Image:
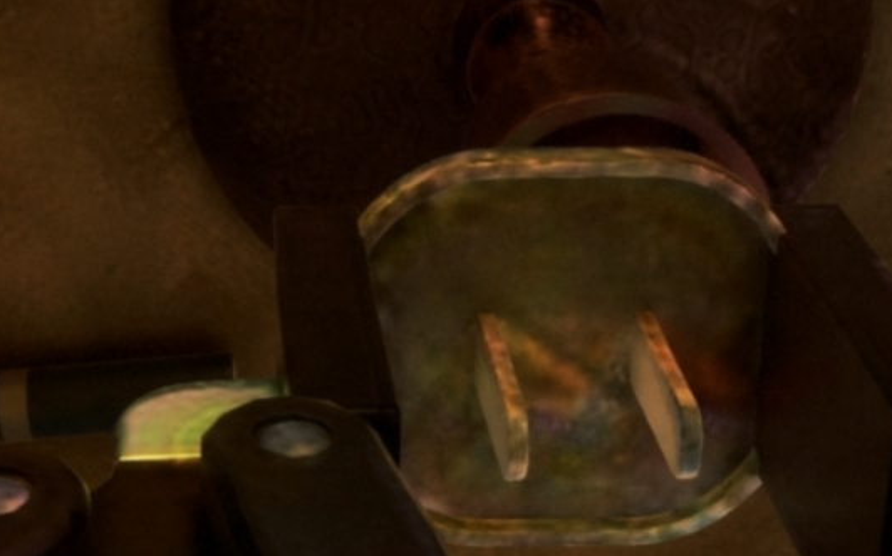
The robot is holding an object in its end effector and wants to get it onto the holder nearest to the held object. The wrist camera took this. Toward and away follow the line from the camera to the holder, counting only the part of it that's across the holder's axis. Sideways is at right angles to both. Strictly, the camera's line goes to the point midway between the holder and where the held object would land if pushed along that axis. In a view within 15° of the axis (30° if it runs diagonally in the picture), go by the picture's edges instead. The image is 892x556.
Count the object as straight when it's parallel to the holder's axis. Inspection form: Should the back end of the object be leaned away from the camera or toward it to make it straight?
The back end should be leaned 3° toward the camera.

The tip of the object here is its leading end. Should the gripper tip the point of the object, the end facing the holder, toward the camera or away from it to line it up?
Away from it

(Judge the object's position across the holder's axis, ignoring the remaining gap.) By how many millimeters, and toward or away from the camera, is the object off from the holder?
5.3 mm toward the camera.

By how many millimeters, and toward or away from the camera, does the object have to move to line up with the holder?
5.3 mm away from the camera.

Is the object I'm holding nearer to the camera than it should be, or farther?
It's nearer than it should be.

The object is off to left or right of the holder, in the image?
Left

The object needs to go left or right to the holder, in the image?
Right

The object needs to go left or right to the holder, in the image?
Right
